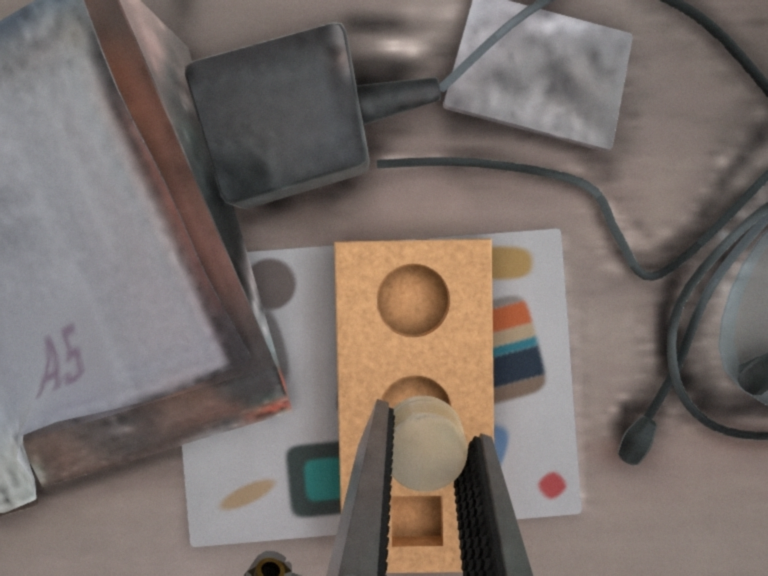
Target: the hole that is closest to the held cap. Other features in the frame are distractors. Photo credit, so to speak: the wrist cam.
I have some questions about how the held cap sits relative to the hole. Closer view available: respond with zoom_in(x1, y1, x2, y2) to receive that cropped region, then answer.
zoom_in(320, 300, 520, 500)
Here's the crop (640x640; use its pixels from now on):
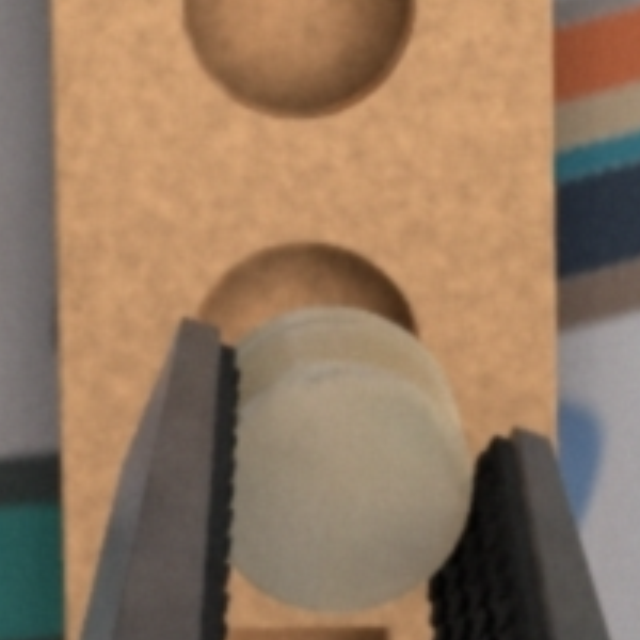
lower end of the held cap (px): (325, 427)
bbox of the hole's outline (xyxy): [187, 241, 421, 473]
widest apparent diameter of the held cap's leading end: 260 px
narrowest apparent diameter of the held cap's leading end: 243 px
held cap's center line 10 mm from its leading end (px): (333, 465)
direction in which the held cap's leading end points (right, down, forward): [-0.03, -0.17, 0.99]

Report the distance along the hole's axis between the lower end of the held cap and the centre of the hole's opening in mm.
Can't tell exactly from nearly end-on: roughly 42 to 71 mm. A side view would help.
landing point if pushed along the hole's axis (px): (304, 306)
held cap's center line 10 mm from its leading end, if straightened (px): (330, 454)

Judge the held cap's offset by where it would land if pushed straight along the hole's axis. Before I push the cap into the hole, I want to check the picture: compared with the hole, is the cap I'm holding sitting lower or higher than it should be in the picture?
higher

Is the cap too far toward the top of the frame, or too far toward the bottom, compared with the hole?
Too far toward the top

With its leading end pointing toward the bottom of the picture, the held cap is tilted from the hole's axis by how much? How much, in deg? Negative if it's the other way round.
-7
